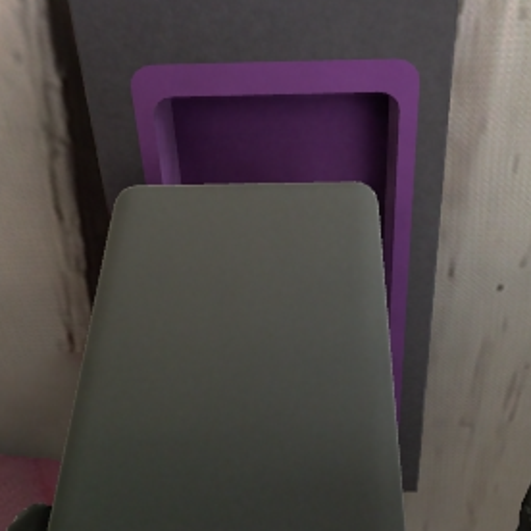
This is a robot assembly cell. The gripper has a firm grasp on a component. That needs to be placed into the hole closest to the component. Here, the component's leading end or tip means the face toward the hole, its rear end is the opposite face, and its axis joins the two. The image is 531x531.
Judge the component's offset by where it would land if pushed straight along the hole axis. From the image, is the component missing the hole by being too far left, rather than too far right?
Yes

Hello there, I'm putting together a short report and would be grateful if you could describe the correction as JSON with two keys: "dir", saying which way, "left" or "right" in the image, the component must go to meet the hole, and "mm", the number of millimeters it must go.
{"dir": "right", "mm": 3.5}

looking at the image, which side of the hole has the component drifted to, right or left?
left

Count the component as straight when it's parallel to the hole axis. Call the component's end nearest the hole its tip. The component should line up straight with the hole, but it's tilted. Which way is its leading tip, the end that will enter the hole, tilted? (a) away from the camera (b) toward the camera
b

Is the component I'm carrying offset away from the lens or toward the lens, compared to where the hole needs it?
It's offset toward the lens.

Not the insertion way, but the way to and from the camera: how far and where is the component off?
1.7 mm too close to the camera
